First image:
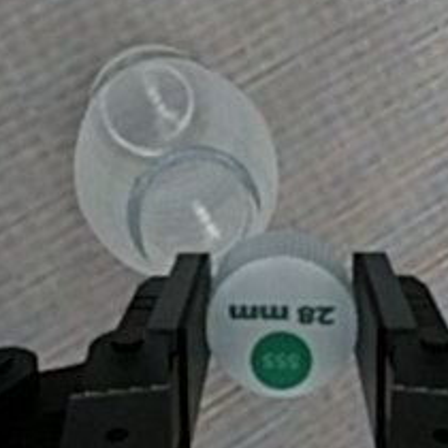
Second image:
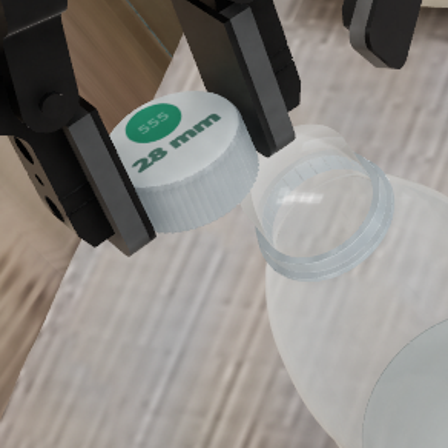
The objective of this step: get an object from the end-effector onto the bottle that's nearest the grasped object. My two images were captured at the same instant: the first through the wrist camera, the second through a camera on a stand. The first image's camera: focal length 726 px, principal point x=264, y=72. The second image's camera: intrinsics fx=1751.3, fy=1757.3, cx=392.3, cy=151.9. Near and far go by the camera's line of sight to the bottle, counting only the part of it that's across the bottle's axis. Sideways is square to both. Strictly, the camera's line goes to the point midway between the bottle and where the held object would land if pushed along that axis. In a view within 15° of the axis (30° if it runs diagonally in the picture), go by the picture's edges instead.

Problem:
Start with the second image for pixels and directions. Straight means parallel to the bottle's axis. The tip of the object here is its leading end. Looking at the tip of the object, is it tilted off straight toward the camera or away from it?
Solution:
Toward
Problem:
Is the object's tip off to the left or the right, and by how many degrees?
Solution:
The left, 12°
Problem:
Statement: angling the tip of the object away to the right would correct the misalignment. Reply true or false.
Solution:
true
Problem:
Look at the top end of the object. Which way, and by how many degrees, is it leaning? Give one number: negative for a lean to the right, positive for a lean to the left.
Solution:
-12°
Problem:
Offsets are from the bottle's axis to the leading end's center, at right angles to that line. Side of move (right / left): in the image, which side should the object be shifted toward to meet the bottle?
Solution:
Right
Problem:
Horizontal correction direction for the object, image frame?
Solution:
right
